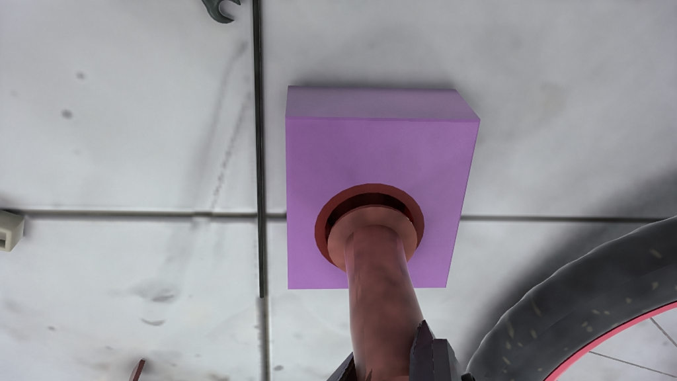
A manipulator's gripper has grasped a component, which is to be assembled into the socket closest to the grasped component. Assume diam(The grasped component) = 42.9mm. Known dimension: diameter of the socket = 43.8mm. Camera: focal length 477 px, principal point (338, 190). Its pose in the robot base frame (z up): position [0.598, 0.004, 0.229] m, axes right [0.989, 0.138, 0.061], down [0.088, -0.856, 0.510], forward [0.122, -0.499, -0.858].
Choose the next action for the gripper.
Move the component 3 mm closer to the camera. Then push it straight in.
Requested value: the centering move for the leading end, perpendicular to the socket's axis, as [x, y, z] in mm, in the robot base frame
[-1.2, 3.1, 0.0]
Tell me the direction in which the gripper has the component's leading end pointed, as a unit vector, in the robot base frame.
[0.01, 0.03, -1.00]
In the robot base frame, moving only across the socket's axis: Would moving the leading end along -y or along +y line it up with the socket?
+y
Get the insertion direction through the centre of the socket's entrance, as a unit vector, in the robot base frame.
[0.00, 0.00, -1.00]
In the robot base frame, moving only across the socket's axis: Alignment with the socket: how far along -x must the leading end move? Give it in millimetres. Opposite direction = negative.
1
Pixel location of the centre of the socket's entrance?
(369, 231)
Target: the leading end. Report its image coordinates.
(371, 240)
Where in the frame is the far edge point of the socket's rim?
(376, 265)
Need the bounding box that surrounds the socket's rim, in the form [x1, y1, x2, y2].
[324, 192, 414, 266]
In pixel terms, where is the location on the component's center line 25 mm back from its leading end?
(378, 275)
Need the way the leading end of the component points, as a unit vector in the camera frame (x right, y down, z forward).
[-0.05, -0.53, 0.85]
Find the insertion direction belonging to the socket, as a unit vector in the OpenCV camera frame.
[-0.06, -0.51, 0.86]
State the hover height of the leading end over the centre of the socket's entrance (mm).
3
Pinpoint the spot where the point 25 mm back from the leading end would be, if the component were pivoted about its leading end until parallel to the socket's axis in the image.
(378, 274)
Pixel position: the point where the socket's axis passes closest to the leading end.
(370, 235)
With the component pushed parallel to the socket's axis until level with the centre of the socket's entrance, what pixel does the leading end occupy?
(371, 236)
